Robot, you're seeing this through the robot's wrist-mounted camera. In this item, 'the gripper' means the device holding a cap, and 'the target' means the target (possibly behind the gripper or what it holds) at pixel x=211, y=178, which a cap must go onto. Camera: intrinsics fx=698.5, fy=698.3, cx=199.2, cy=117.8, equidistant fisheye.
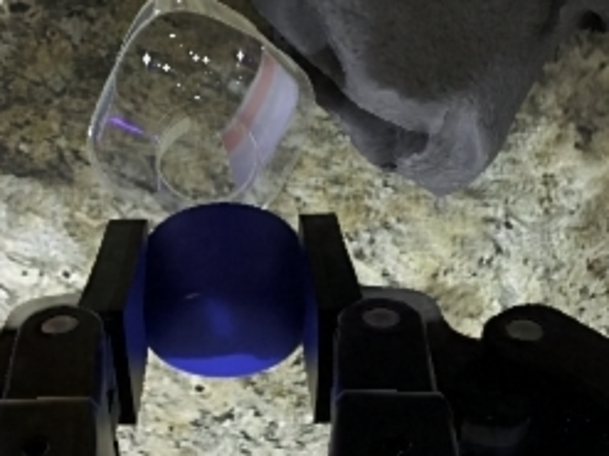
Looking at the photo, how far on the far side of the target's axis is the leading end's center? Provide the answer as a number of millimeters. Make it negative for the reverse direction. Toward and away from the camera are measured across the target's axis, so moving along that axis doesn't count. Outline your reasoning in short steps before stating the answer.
Leading end at (222, 258), target at (211, 178)
Gap along the axis ≈ 29.9 mm
Pushed straight on, it lands at (213, 203)
Its miss has a component of 24.9 px away from the camera
Scale that way ≈ 4.0 px/mm
Offset = 24.9 / 4.0 = 6.2 mm
=> 6.2
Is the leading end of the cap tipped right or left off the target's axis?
right
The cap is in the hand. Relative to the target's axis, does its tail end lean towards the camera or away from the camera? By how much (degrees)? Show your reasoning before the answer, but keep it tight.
Leading end at (222, 258)
20 mm back along its center line: (225, 342)
If it were straight, that would be at (231, 308)
The difference has a component of 36.4 px away from the camera
At about 4.87 px/mm, that's 36.4 / 4.87 = 7.5 mm
Its tail end leans asin(7.5 / 20) = 22° that way, so its leading end points towards the camera
=> away, 22°
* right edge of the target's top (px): (265, 169)
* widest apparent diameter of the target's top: 109 px
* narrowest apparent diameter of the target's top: 102 px
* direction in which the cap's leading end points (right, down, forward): [0.00, -0.60, 0.80]
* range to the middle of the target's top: 16.3 cm
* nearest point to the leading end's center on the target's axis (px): (220, 229)
